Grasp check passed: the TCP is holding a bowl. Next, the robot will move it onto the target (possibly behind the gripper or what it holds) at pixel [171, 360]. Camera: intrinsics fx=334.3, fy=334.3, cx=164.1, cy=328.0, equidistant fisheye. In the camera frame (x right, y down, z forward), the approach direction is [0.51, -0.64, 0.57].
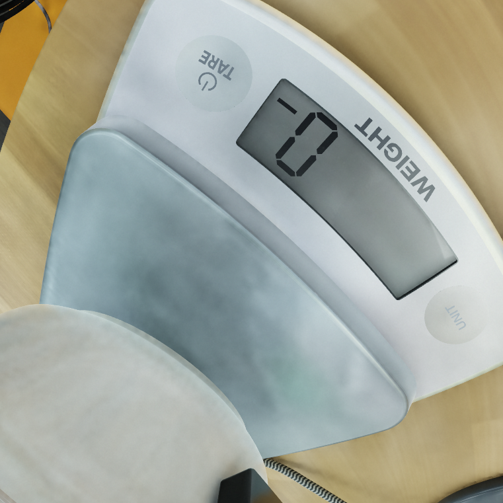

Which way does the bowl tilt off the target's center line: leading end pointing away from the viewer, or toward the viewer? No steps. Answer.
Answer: toward
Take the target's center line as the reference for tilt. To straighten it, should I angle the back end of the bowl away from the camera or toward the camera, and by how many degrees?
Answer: Toward the camera, 7 degrees
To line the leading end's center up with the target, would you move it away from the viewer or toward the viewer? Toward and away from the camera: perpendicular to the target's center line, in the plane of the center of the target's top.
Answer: away
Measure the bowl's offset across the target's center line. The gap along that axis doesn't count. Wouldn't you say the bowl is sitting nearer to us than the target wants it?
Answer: Yes
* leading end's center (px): (148, 389)
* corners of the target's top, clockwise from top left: (79, 107), (425, 420), (211, 468), (35, 323)
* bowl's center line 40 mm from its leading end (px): (86, 474)
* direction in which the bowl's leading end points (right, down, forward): [0.54, -0.70, 0.46]
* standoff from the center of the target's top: 21.9 mm
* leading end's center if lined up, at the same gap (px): (144, 398)
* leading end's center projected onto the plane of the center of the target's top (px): (177, 350)
